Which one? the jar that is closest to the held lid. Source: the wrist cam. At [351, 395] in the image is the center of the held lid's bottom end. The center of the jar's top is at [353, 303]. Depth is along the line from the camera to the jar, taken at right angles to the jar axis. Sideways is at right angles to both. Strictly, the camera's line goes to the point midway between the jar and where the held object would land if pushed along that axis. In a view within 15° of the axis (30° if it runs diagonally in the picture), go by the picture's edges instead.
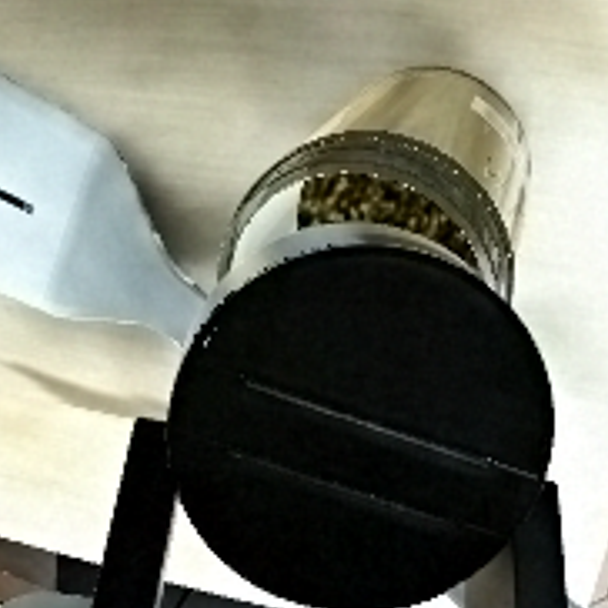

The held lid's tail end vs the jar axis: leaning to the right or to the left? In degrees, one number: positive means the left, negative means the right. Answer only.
-11.0

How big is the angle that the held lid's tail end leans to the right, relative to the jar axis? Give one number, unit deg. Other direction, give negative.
11.0

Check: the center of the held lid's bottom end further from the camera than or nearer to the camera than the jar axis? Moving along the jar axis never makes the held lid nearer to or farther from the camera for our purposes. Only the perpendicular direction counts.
Further

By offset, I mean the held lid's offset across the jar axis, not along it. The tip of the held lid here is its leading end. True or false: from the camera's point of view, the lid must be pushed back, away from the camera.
False

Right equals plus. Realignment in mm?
-6 mm

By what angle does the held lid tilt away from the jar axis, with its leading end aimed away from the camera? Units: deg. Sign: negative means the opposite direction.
16.4
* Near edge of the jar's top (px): [416, 175]
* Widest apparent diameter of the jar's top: 292 px
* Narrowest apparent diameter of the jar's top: 264 px
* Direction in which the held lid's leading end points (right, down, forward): [-0.01, -0.27, 0.96]
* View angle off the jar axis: 24.9 deg
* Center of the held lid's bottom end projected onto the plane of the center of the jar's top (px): [368, 358]
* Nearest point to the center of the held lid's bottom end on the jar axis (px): [334, 336]
